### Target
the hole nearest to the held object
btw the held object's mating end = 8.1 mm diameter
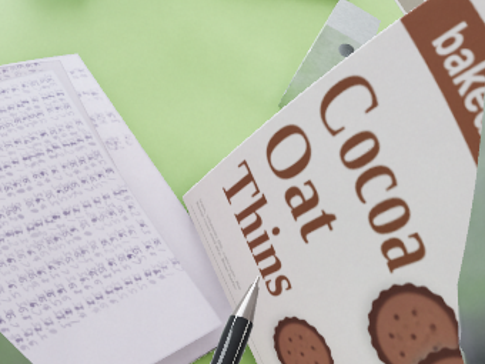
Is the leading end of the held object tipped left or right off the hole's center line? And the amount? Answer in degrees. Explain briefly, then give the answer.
Leading end at (258, 275)
20 mm back along its center line: (236, 333)
If it were straight, that would be at (235, 332)
The difference has a component of 1.0 px right
At about 3.39 px/mm, that's 1.0 / 3.39 = 0.3 mm
Its tail end leans asin(0.3 / 20) = 1° that way, so its leading end points left
Answer: 1° left

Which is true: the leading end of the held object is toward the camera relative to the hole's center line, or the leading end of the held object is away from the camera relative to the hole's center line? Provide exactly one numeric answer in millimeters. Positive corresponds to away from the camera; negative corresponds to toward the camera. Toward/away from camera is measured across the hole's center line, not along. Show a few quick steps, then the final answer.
Leading end at (258, 275), hole at (346, 50)
Gap along the axis ≈ 150.9 mm
Pushed straight in, it lands at (355, 39)
Its miss has a component of 14.0 px toward the camera
Scale that way ≈ 1.49 px/mm
Offset = 14.0 / 1.49 = 9.4 mm
Answer: -9.4
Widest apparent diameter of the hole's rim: 17 px
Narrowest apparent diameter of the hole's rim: 13 px
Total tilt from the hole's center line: 1°
